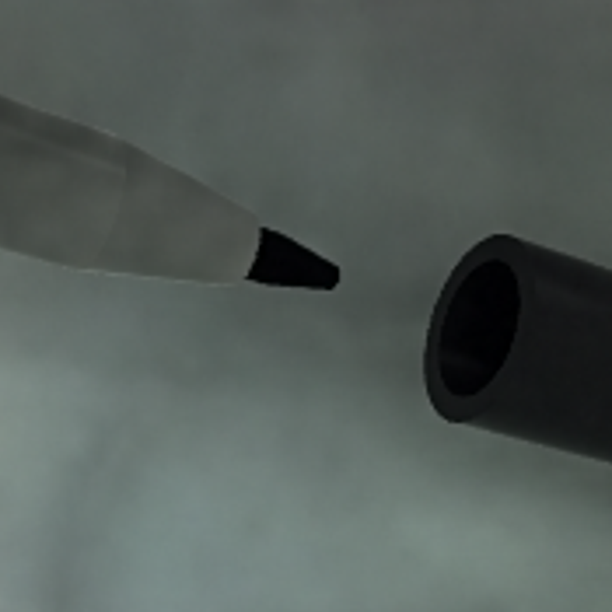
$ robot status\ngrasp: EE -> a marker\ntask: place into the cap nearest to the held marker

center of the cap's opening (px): [478, 328]
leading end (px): [340, 280]
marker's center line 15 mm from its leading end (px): [125, 212]
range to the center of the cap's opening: 14.0 cm
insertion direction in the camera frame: [0.87, 0.20, 0.44]
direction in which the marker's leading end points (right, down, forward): [0.88, 0.21, 0.43]
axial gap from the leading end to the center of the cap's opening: 12.0 mm
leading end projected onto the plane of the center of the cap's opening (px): [496, 327]
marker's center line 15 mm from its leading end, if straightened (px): [126, 214]
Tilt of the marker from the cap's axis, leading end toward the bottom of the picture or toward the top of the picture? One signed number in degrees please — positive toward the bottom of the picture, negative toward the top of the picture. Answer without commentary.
0
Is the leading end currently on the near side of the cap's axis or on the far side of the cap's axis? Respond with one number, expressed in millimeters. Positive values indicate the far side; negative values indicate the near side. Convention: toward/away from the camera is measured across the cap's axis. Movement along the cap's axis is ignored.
-2.2
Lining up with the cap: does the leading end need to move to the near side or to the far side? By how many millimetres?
far side, 2.2 mm
